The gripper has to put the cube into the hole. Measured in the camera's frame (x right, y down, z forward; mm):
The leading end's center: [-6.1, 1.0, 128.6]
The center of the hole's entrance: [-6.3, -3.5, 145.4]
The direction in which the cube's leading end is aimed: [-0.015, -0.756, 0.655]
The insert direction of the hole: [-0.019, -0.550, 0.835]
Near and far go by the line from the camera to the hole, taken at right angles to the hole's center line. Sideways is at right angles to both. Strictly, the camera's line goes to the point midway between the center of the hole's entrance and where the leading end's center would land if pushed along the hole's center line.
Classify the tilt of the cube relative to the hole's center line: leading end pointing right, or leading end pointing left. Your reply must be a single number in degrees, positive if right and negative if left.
-1

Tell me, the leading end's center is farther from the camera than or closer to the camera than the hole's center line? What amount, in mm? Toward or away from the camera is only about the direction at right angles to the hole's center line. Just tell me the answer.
closer, 5.5 mm

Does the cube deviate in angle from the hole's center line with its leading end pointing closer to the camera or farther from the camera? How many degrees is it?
closer, 16°

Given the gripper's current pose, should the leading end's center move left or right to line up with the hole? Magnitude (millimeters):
right, 0.3 mm
